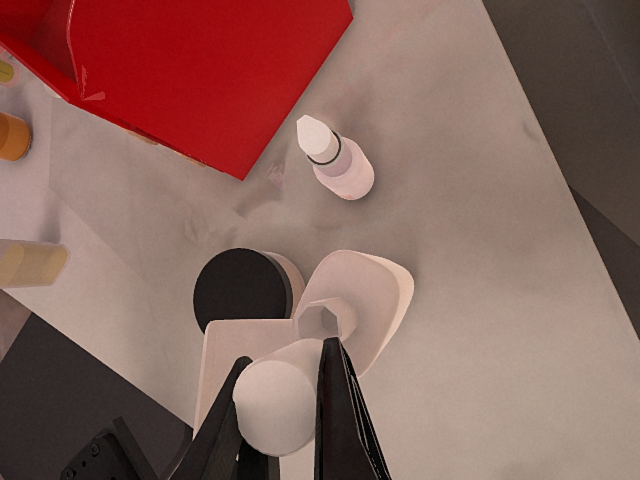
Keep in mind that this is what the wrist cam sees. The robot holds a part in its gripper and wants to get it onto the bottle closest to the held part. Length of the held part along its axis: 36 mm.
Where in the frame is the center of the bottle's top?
(317, 326)
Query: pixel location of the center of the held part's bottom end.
(311, 376)
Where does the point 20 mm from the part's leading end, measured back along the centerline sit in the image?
(293, 391)
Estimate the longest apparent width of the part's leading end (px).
78
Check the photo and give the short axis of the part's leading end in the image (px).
72
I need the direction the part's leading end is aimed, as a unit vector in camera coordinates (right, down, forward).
[0.24, 0.13, 0.96]
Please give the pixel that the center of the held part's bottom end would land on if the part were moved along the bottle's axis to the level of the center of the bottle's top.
(327, 363)
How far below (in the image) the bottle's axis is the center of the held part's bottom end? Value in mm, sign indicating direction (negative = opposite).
14.1
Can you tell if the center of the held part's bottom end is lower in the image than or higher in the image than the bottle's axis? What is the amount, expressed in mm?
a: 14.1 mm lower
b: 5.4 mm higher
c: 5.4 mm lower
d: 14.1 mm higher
a
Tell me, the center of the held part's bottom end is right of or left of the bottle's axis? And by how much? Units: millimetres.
4.1 mm right
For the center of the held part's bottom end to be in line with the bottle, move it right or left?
Left
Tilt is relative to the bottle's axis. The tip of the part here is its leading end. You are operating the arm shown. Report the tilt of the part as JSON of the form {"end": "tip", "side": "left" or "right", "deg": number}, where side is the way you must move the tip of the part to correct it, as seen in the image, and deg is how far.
{"end": "tip", "side": "right", "deg": 3.1}
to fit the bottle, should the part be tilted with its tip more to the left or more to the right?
right
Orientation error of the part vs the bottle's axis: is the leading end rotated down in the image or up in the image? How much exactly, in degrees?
3.0 deg down
